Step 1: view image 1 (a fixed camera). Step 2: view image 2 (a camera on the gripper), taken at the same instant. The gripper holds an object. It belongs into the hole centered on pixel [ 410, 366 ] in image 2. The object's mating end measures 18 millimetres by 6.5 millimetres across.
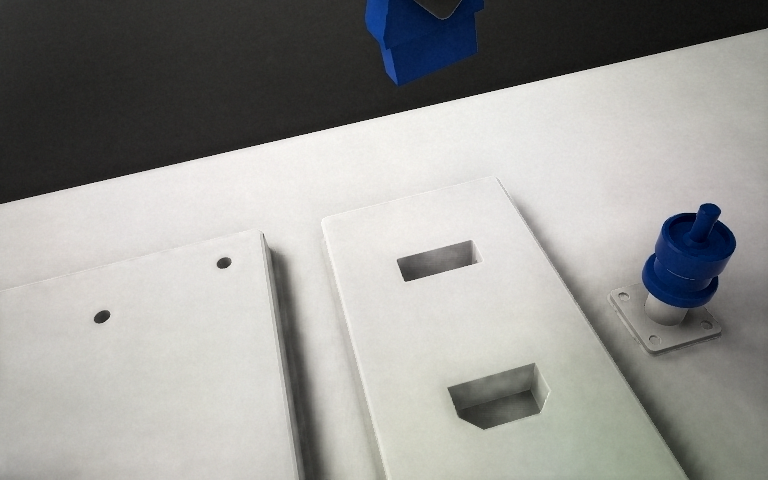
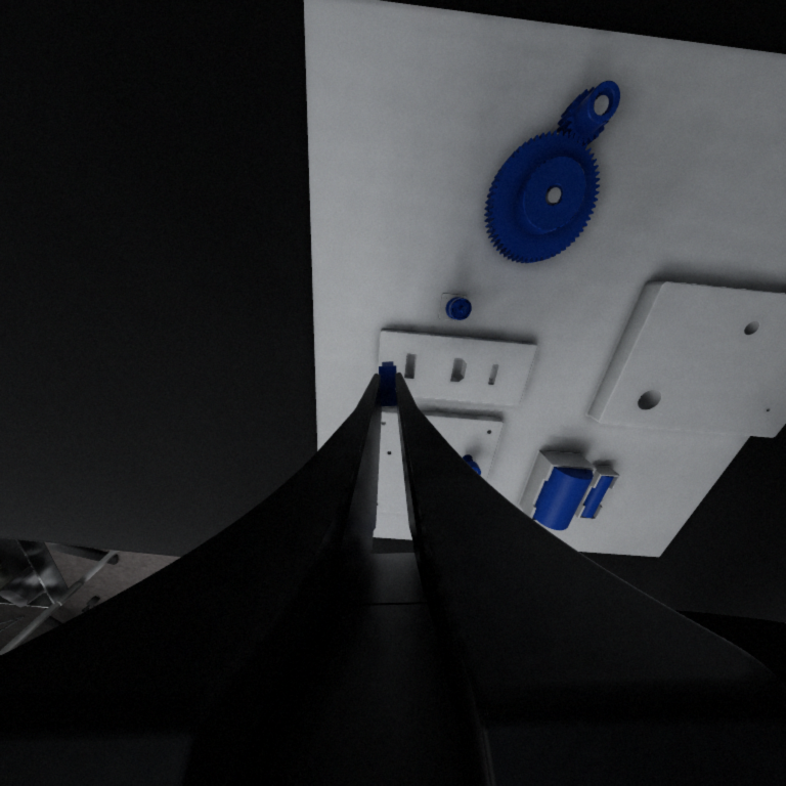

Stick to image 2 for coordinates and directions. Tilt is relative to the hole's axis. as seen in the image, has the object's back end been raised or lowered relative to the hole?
it's been lowered.

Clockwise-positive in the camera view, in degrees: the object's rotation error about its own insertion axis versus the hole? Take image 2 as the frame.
-8°

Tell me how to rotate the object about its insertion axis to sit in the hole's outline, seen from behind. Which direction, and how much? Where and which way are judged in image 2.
Clockwise, 8 degrees

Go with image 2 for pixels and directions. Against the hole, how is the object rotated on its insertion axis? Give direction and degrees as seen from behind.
Anticlockwise 8°

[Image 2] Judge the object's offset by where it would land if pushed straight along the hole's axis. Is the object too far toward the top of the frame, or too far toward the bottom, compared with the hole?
Too far toward the top

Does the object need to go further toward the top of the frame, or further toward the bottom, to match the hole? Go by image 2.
Further toward the bottom

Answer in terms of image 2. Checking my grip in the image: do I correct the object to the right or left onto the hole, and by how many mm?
Right, 15.7 mm

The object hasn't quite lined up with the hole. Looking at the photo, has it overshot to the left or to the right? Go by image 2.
It has overshot to the left.

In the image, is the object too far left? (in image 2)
Yes
